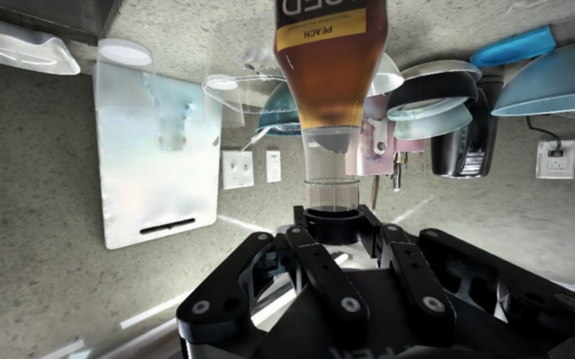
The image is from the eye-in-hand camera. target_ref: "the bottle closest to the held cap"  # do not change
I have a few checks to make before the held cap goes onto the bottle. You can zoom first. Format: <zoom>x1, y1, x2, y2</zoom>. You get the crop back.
<zoom>280, 170, 390, 280</zoom>
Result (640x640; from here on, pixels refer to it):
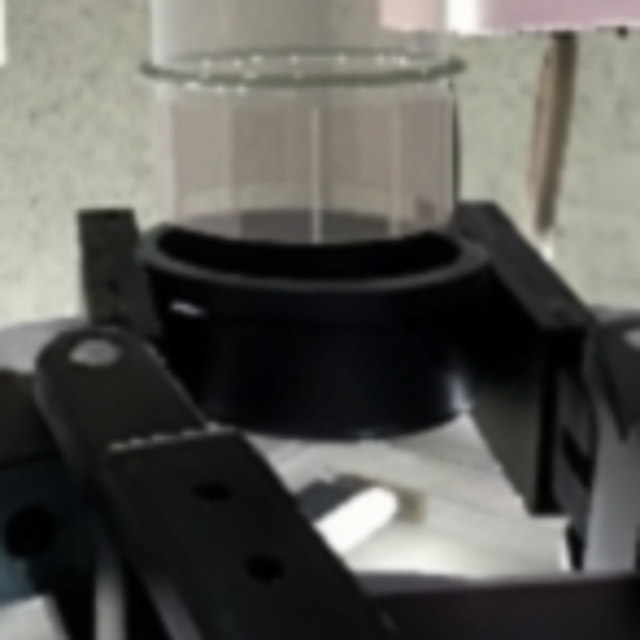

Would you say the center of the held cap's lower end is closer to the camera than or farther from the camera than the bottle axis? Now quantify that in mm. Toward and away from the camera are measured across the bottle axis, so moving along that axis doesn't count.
Unclear from this view: probably between 13 mm closer and 2 mm closer. A closer look or another angle would help.

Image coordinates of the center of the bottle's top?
(301,208)

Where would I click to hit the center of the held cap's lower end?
(305,242)

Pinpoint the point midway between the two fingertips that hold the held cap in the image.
(278,274)

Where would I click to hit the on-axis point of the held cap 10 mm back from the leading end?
(305,324)

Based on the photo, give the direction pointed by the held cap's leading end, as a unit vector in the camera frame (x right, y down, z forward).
[-0.02, -1.00, -0.09]

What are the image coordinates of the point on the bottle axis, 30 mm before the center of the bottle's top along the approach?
(304,445)

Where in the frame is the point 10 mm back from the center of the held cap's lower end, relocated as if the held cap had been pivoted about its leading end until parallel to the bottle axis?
(306,324)

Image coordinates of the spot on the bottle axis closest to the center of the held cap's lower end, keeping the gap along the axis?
(302,233)

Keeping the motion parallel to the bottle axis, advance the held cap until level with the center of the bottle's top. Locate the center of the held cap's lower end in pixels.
(305,216)

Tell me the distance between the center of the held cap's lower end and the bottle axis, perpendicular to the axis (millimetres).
5
